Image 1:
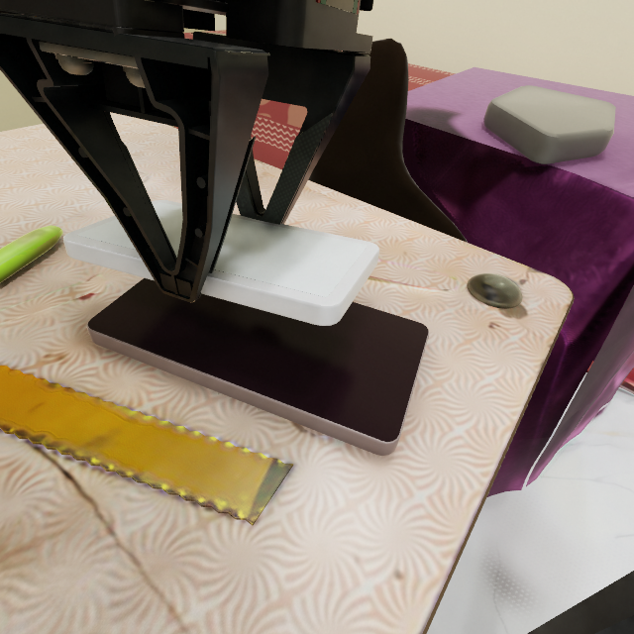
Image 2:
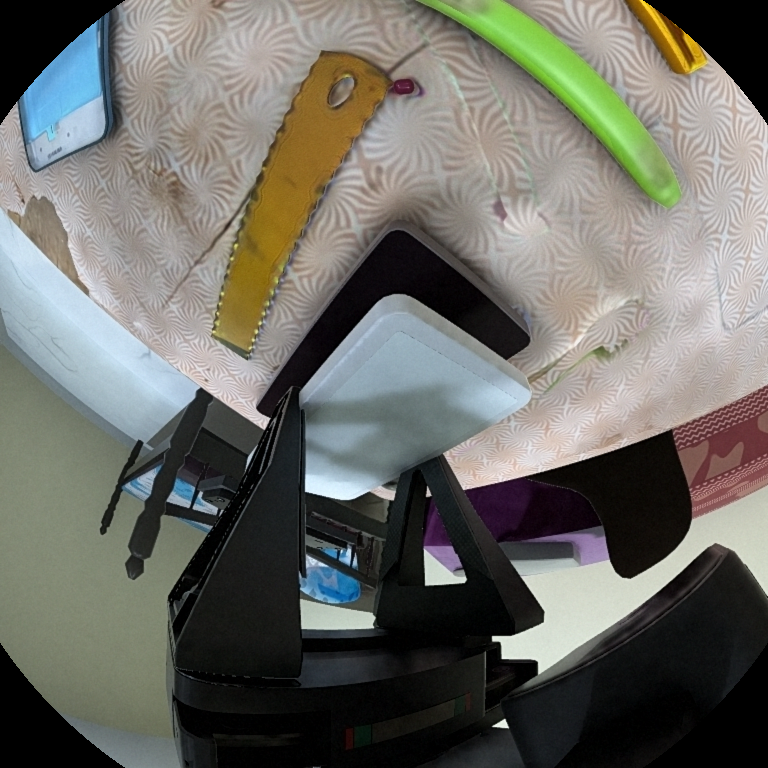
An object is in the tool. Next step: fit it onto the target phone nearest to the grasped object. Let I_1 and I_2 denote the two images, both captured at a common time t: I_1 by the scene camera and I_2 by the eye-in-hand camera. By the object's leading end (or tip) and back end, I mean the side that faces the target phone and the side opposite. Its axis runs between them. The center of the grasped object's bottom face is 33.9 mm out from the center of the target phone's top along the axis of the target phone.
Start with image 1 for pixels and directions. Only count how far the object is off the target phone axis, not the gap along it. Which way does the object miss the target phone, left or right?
left
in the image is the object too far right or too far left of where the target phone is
too far left
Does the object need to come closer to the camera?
Yes.
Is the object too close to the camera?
No.
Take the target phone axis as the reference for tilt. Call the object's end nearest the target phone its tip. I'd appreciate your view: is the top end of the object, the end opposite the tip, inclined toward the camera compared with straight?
No
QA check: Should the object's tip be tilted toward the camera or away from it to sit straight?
The tip should be tilted 9° away from the camera.
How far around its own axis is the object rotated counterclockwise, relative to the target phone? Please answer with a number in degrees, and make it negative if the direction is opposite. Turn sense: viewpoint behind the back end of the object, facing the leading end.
-1
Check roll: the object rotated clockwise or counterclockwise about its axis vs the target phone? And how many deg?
1° clockwise
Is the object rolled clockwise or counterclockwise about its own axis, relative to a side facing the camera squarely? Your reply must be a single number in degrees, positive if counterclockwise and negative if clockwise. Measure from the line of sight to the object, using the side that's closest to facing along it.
-33
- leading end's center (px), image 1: (227, 258)
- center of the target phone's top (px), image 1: (264, 325)
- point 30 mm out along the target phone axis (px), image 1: (264, 271)
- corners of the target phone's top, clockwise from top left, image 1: (78, 326), (181, 247), (433, 324), (397, 449)
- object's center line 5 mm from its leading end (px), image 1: (226, 247)
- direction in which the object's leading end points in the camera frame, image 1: [-0.06, 0.84, 0.54]
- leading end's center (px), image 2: (360, 429)
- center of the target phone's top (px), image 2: (364, 383)
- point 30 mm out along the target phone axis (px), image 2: (353, 438)
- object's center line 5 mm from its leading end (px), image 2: (360, 441)
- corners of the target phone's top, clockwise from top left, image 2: (394, 219), (538, 342), (352, 456), (252, 410)
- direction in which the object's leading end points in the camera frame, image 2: [-0.03, -0.78, 0.63]
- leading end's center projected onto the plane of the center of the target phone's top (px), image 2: (373, 362)
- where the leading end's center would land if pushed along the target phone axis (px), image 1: (231, 322)
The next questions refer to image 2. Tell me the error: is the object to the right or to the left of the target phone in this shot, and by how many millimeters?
To the right, 2 millimeters
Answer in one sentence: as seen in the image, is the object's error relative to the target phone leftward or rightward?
Its error is rightward.
